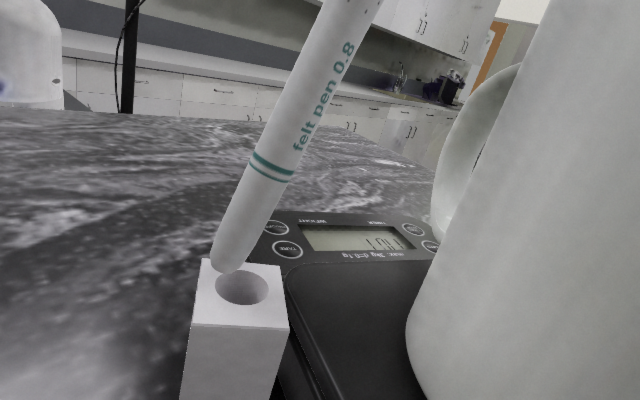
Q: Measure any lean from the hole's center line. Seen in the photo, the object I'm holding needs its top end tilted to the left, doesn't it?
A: Yes
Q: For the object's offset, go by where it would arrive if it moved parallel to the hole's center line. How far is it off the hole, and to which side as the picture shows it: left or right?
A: 6.5 mm to the left
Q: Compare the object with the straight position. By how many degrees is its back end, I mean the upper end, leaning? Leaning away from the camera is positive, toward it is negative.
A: +5°
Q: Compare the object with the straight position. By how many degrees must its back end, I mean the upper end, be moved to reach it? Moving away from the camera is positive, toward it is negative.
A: -5°
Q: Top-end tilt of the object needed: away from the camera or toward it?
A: The top end needs tilting 5° toward the camera.
